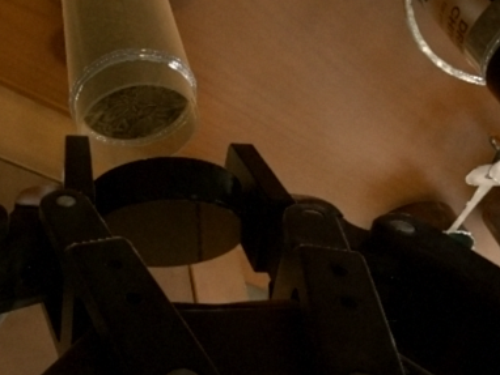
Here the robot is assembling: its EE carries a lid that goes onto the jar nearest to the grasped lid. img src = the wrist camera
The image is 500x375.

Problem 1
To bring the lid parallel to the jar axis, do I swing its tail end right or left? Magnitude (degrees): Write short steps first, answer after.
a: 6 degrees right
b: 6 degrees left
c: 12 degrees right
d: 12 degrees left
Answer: Leading end at (162, 198)
10 mm back along its center line: (165, 229)
If it were straight, that would be at (169, 227)
The difference has a component of 4.1 px left
At about 3.61 px/mm, that's 4.1 / 3.61 = 1.1 mm
Its tail end leans asin(1.1 / 10) = 6° that way, so its leading end points right
So: a
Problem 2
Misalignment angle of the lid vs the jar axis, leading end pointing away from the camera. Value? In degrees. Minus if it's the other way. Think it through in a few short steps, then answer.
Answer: If it were straight, the lid would be seen about 54° from end-on
It's seen about 61° from end-on
Its tail end leans 61 - 54 = 7° farther from the camera, so its leading end points closer to the camera
So: -7
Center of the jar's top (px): (138, 128)
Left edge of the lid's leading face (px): (86, 205)
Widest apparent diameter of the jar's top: 123 px
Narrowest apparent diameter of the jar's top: 84 px
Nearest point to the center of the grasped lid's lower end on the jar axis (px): (153, 200)
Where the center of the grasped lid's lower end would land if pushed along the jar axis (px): (147, 126)
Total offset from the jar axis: 2.9 mm
